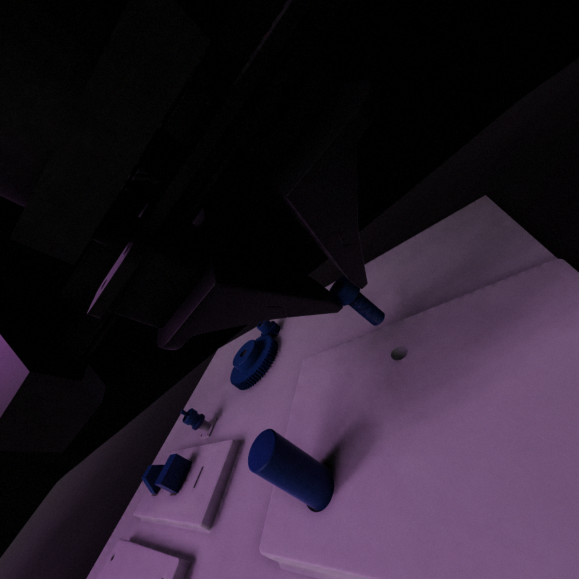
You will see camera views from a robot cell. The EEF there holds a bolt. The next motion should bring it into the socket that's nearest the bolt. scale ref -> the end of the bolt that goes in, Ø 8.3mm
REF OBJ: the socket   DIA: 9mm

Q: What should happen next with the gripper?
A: Tilt the bolt's rear end 7° to the right, pivoting on its lower end. Shift the bolt 4 mm to the left and 3 mm nearer to the camera. Then slide it straight in.
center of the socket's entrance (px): (399,352)
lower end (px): (378,318)
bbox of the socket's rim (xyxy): [391, 345, 407, 359]
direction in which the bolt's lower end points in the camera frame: [0.77, 0.59, 0.27]
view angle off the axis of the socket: 46°
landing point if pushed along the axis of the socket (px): (401,344)
